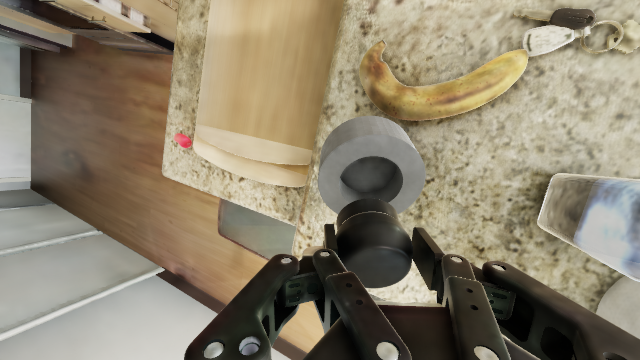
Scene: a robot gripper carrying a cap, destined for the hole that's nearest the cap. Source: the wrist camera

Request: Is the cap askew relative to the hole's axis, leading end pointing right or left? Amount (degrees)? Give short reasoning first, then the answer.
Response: Leading end at (366,222)
30 mm back along its center line: (372,253)
If it were straight, that would be at (371,254)
The difference has a component of 0.9 px right
At about 1.52 px/mm, that's 0.9 / 1.52 = 0.6 mm
Its tail end leans asin(0.6 / 30) = 1° that way, so its leading end points left
=> Left, 1 deg
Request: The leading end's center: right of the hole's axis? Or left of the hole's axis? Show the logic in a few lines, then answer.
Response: Leading end at (366,222), hole at (370,184)
Gap along the axis ≈ 41.4 mm
Pushed straight in, it lands at (361,190)
Its miss has a component of 9.6 px left
Scale that way ≈ 1.12 px/mm
Offset = 9.6 / 1.12 = 8.6 mm
=> Left
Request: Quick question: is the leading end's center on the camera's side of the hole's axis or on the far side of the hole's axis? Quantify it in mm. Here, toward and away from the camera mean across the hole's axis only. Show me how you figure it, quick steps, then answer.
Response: Leading end at (366,222), hole at (370,184)
Gap along the axis ≈ 41.4 mm
Pushed straight in, it lands at (361,190)
Its miss has a component of 4.7 px away from the camera
Scale that way ≈ 0.88 px/mm
Offset = 4.7 / 0.88 = 5.3 mm
=> Far side, 5.3 mm
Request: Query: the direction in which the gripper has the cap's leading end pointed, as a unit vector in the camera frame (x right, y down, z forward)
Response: [0.04, -0.55, 0.84]
